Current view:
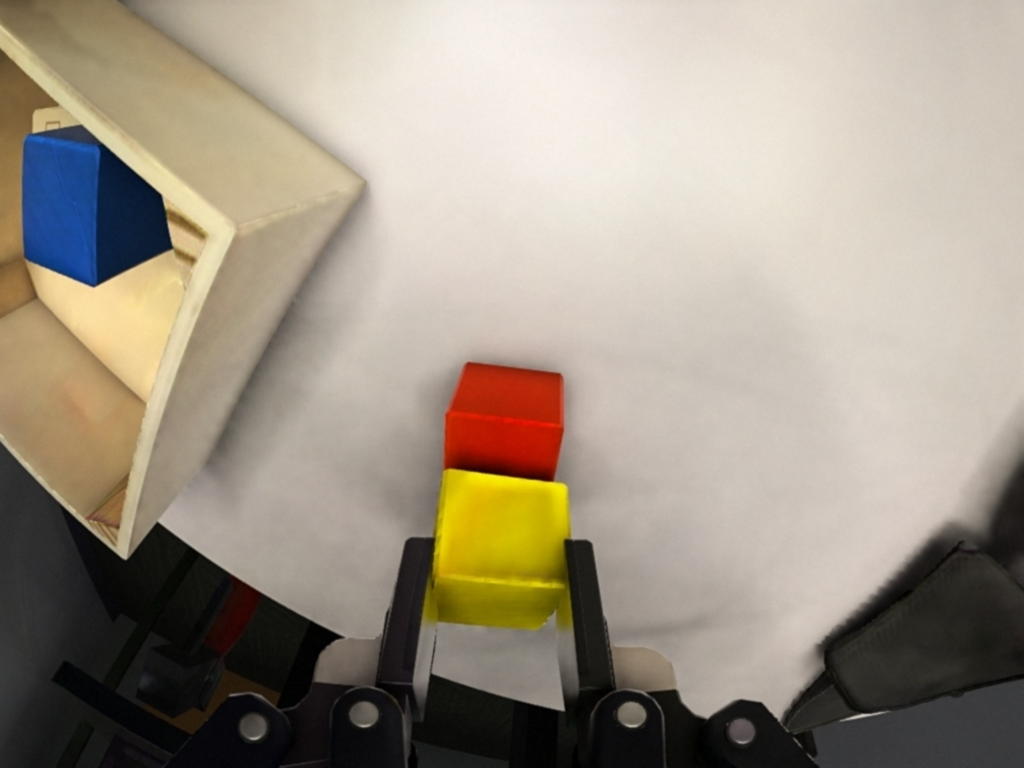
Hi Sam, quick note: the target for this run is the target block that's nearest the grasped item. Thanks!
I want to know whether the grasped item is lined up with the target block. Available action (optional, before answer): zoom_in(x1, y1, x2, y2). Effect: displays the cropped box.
zoom_in(380, 340, 670, 630)
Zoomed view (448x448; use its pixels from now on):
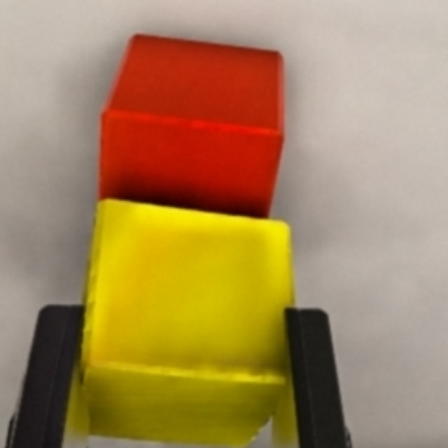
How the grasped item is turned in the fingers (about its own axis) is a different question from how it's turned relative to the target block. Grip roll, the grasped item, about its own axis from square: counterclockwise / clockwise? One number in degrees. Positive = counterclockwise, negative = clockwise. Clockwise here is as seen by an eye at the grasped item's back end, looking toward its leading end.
-9.7
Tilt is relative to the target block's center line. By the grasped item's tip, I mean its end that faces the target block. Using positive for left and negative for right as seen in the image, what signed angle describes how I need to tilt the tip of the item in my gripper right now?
-6.7°
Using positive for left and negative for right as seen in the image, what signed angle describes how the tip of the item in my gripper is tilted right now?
6.7°
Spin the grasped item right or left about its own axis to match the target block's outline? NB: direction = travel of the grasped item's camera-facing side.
left
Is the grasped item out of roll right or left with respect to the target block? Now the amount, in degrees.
right, 7.6 degrees
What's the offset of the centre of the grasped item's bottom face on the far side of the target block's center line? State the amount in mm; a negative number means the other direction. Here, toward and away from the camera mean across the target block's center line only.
9
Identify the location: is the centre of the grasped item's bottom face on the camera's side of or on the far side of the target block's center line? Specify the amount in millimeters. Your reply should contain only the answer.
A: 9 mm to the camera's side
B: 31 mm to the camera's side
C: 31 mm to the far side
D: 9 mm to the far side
D
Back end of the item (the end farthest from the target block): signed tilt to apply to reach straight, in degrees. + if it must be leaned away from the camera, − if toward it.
-13.7°
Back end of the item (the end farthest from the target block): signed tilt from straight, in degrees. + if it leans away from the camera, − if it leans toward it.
13.7°
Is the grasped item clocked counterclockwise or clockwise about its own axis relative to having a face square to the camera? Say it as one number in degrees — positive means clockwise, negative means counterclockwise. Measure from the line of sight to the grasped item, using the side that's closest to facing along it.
10.3
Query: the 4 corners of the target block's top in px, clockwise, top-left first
[98, 109], [286, 133], [260, 268], [96, 247]
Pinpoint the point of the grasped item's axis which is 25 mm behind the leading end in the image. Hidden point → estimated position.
[176, 396]
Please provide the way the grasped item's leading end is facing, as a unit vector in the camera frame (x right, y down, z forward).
[0.00, -0.69, 0.73]
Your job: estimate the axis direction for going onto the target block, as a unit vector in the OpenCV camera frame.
[0.08, -0.48, 0.87]
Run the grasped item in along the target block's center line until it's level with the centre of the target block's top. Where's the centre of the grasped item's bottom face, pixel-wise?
[182, 236]
